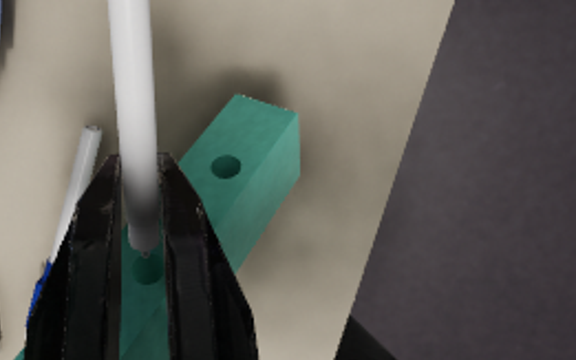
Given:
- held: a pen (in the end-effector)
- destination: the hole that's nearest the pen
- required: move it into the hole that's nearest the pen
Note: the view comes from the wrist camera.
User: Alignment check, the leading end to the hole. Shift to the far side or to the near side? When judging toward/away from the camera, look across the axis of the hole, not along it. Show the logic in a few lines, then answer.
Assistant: Leading end at (145, 257), hole at (148, 268)
Gap along the axis ≈ 9.0 mm
Pushed straight in, it lands at (152, 275)
Its miss has a component of 7.7 px to the near side
Scale that way ≈ 3.19 px/mm
Offset = 7.7 / 3.19 = 2.4 mm
Answer: Far side

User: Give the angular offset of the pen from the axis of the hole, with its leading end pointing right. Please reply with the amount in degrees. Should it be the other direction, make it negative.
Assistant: -12

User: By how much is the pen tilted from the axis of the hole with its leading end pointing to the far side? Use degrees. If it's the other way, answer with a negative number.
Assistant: -11

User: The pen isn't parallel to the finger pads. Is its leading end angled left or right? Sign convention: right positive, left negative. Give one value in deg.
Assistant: 1
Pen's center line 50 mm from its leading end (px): (134, 86)
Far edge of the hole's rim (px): (143, 254)
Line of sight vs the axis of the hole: 33°
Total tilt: 16°
